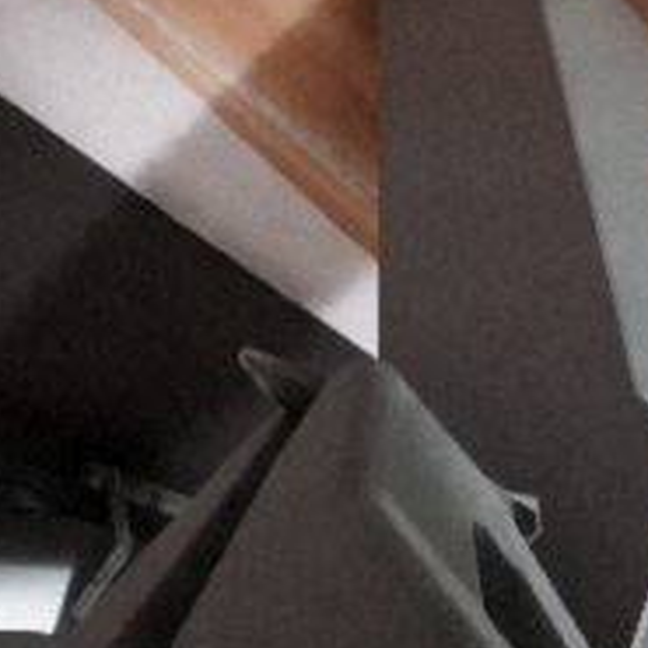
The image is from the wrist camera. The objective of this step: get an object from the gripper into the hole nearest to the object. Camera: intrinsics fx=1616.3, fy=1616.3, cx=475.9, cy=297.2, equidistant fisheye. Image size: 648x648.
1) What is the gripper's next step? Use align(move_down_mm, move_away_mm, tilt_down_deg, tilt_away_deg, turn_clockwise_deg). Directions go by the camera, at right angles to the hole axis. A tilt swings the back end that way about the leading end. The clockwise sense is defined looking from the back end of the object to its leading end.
align(-0.2, 2.5, 2, 0, 0)
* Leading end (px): [490, 515]
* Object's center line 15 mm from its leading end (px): [368, 436]
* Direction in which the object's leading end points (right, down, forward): [0.54, 0.45, 0.71]
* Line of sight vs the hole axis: 38.6 deg
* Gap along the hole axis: 5.7 mm
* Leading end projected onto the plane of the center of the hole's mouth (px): [531, 539]
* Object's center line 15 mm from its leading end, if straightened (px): [366, 442]
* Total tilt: 1.5 deg
